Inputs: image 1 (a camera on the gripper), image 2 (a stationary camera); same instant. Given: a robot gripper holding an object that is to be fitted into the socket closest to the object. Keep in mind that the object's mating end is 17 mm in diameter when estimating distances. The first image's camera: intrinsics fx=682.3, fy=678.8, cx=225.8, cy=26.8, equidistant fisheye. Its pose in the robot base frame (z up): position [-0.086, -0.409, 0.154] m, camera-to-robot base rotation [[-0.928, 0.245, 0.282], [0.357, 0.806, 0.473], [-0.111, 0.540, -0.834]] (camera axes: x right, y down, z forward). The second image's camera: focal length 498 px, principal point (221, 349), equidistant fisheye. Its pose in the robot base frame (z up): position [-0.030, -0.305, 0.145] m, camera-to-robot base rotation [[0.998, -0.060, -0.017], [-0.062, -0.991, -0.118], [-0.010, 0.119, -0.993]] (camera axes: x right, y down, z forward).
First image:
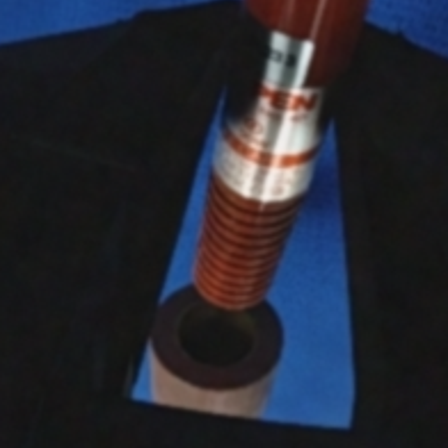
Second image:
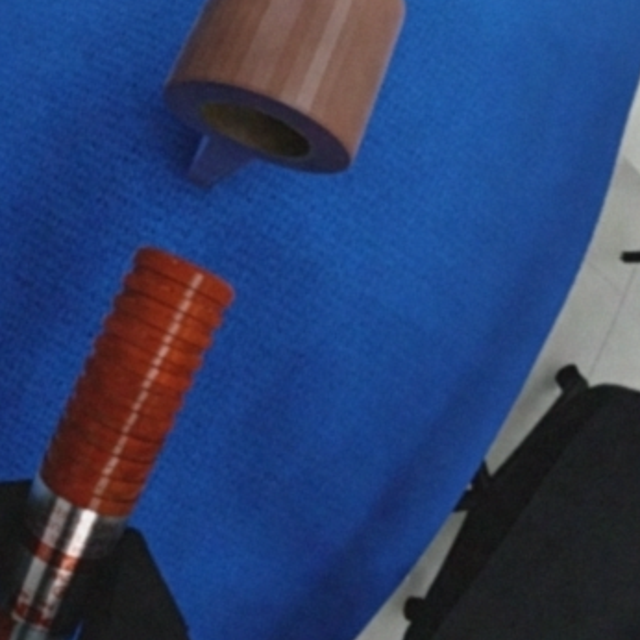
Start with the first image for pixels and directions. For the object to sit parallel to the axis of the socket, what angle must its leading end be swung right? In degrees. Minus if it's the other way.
4
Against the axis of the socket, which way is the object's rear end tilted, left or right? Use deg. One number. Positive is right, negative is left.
4
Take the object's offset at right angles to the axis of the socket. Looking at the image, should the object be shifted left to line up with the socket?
Yes
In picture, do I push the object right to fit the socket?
No
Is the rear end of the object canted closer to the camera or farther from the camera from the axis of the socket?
closer
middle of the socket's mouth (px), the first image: (217, 332)
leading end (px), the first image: (232, 276)
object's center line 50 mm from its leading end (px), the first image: (275, 116)
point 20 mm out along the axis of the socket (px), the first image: (222, 286)
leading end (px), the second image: (188, 267)
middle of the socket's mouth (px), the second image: (255, 131)
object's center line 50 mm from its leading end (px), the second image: (64, 539)
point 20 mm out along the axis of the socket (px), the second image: (209, 246)
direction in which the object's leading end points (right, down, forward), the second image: [0.43, -0.90, -0.03]
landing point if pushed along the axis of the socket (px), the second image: (244, 127)
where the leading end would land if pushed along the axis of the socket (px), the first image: (224, 333)
